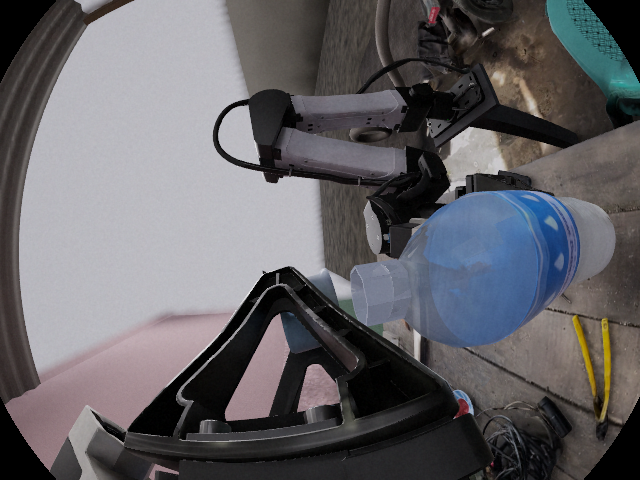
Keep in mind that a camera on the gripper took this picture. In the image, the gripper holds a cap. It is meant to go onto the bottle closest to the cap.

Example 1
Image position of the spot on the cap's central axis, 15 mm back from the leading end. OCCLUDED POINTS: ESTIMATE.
(298, 313)
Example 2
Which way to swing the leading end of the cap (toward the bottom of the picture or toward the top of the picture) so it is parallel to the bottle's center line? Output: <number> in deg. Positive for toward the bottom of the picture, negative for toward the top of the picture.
5
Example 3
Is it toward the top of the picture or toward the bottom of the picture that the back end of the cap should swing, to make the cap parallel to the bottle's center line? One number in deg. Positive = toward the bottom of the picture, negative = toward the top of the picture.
-5
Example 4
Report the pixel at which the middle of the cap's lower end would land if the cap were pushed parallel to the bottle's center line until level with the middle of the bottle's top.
(359, 301)
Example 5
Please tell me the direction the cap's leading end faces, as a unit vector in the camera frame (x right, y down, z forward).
[0.97, -0.20, 0.12]
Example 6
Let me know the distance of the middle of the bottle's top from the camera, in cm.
10.9 cm
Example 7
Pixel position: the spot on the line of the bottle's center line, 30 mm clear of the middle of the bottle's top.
(289, 306)
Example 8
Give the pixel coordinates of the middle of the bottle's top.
(357, 297)
